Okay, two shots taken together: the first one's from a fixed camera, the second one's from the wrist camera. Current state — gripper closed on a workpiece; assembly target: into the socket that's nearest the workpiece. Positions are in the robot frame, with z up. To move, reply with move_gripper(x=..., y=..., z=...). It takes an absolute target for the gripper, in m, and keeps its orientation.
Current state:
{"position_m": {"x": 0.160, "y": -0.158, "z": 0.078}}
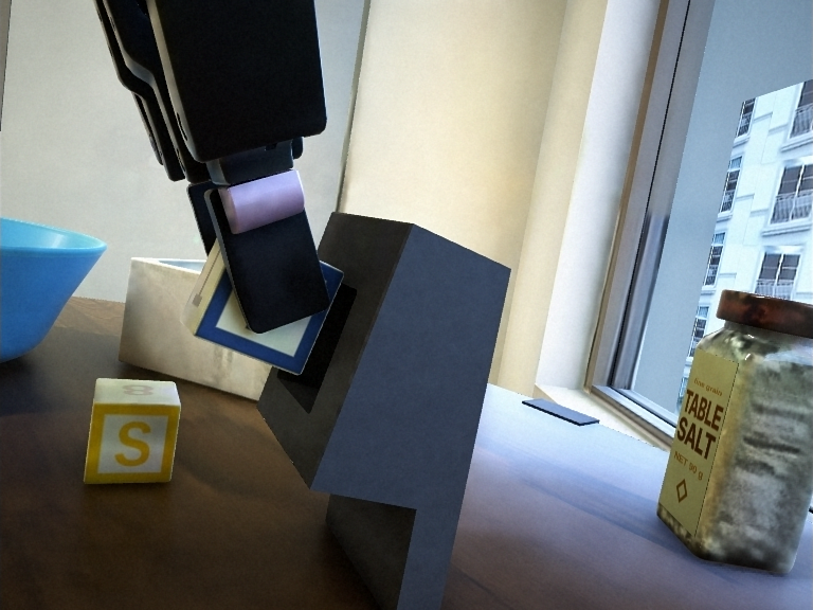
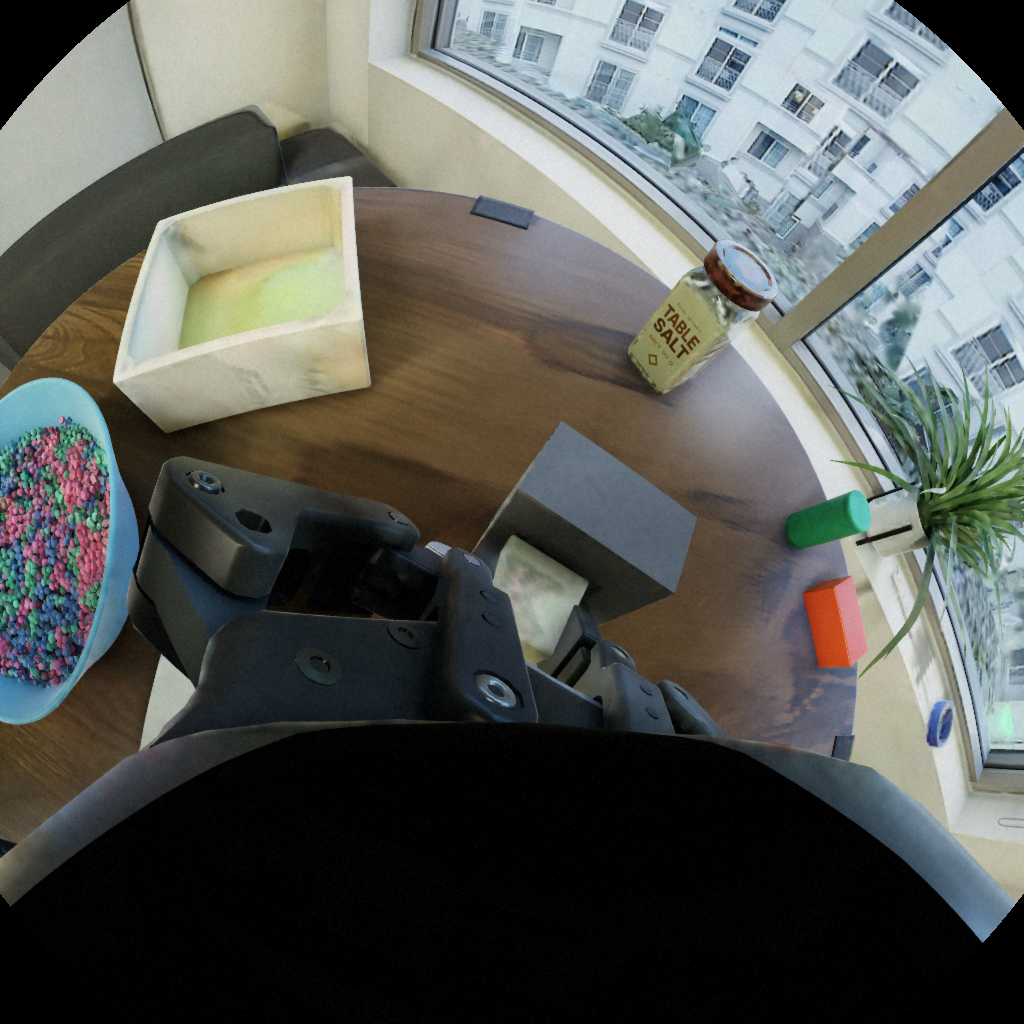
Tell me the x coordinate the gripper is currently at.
0.160
